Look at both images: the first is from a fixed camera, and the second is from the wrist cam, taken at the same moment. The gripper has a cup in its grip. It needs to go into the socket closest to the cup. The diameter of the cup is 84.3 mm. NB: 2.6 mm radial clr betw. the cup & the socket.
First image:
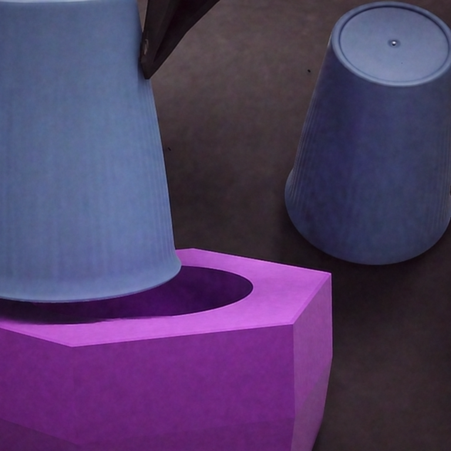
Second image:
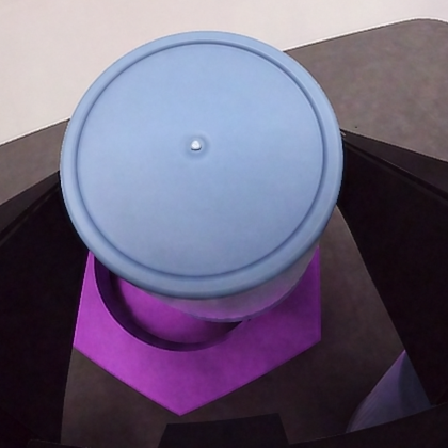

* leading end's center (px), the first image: (73, 271)
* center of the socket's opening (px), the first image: (141, 289)
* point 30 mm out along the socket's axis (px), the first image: (138, 216)
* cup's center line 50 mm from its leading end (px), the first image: (67, 146)
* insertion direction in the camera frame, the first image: [0.03, 0.98, 0.19]
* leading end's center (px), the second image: (223, 232)
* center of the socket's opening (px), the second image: (178, 263)
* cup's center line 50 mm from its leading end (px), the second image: (216, 210)
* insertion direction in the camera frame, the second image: [-0.01, 0.34, 0.94]
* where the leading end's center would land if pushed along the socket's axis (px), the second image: (224, 234)
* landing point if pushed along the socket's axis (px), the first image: (74, 297)

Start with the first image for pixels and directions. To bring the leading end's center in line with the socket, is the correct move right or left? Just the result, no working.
right

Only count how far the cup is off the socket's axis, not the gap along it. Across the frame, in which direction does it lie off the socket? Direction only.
left

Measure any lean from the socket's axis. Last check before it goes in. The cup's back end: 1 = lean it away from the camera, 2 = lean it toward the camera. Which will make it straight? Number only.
1

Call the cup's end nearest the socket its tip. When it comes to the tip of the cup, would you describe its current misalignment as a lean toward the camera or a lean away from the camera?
Away

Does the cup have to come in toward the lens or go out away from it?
out

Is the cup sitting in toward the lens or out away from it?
in

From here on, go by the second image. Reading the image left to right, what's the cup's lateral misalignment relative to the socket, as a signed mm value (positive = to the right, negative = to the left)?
+22.5 mm

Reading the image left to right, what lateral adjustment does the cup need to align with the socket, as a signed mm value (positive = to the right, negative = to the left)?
-22.5 mm

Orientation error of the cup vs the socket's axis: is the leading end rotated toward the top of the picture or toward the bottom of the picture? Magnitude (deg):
down, 3 degrees
